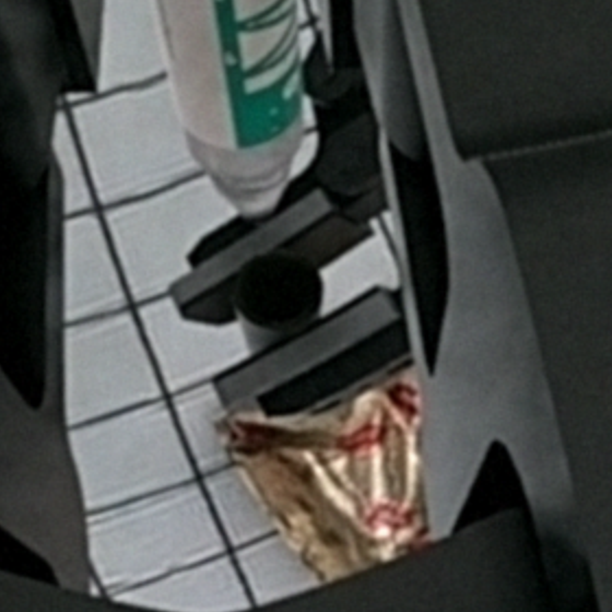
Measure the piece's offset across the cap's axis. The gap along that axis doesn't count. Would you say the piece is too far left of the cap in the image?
Yes
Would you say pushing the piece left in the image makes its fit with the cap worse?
Yes
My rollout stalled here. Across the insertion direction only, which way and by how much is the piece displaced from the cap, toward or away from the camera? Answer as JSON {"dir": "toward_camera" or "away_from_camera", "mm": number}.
{"dir": "away_from_camera", "mm": 2.3}
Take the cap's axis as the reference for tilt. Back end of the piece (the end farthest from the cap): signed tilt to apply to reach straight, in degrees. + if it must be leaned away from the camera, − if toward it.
-2°
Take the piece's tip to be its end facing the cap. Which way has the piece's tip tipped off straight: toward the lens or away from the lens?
Toward the lens, by 2°.
